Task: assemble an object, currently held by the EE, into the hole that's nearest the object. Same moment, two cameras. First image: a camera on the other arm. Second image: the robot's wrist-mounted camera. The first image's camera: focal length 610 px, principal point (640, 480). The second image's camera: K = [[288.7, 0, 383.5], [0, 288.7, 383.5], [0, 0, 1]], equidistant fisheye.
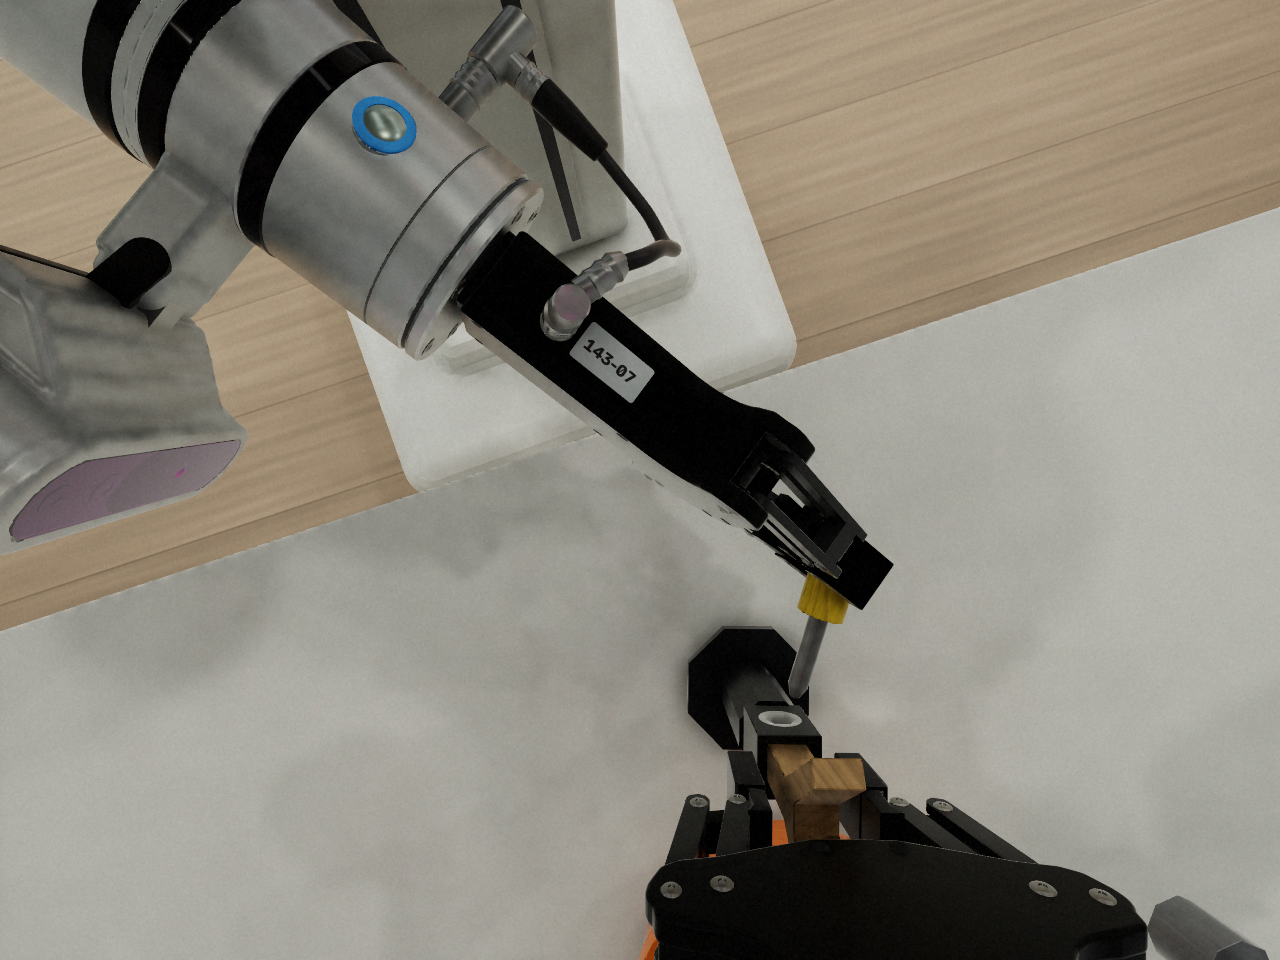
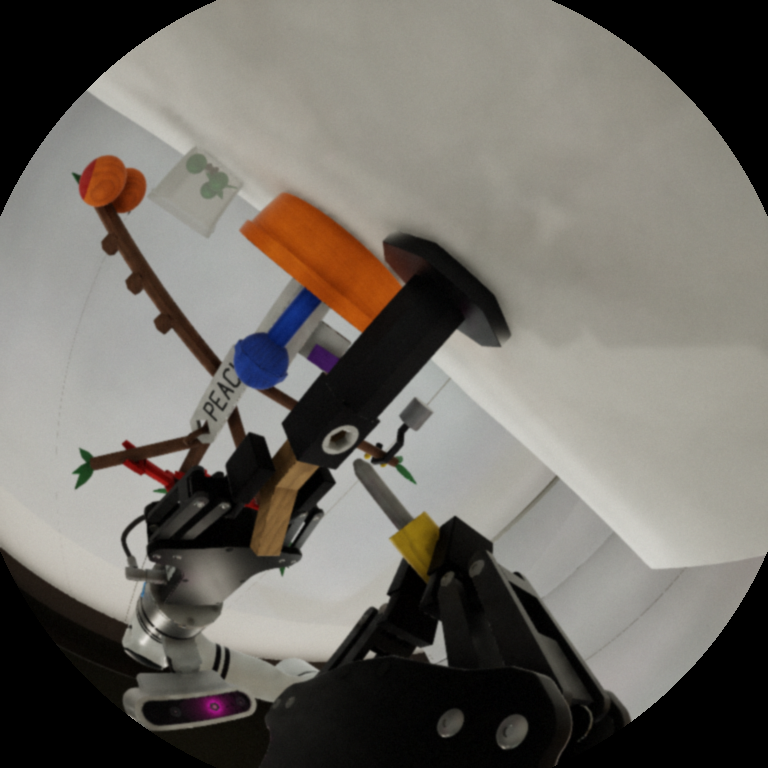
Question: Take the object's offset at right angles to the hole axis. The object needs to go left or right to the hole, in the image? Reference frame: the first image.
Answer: Left
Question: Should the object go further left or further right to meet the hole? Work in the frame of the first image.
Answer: left
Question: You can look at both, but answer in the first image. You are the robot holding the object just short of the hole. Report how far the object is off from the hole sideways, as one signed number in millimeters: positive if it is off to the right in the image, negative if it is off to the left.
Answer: +4 mm
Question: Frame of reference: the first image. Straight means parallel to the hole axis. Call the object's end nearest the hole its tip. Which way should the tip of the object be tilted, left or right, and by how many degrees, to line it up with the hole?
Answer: Right, 16 degrees
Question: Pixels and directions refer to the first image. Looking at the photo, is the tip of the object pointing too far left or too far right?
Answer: It's pointing too far left.
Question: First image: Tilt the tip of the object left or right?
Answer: Right
